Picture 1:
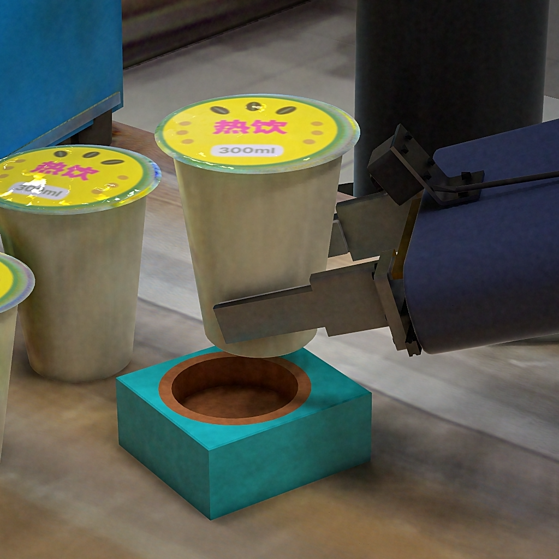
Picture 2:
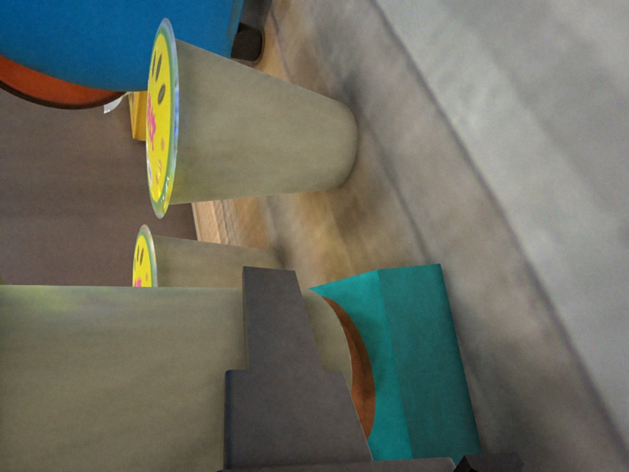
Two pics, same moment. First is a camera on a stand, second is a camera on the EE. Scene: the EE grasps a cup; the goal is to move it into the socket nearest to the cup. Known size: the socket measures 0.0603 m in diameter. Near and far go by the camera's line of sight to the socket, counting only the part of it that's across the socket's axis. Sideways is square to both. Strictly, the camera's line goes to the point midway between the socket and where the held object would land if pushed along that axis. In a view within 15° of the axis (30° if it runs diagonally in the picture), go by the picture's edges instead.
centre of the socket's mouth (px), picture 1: (234, 386)
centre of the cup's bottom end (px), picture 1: (261, 331)
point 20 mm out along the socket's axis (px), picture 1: (234, 349)
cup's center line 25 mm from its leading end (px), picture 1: (260, 285)
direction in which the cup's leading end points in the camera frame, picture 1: [0.01, 0.89, 0.46]
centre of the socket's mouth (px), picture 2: (326, 371)
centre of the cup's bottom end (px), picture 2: (315, 353)
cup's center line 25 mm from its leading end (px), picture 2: (260, 366)
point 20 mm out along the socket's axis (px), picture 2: (289, 380)
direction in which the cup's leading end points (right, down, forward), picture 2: [0.86, -0.05, 0.51]
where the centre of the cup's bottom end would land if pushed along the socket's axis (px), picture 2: (349, 346)
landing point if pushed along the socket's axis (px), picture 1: (261, 363)

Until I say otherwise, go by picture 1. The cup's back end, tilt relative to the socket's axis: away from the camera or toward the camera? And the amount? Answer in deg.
1.3° toward

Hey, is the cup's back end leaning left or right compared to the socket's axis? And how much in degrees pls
0.3° left

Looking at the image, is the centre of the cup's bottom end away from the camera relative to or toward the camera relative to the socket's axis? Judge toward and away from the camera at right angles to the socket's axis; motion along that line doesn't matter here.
away

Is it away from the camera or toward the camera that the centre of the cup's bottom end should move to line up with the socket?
toward

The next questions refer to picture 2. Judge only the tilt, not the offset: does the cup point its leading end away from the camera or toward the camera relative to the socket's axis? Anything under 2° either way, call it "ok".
ok
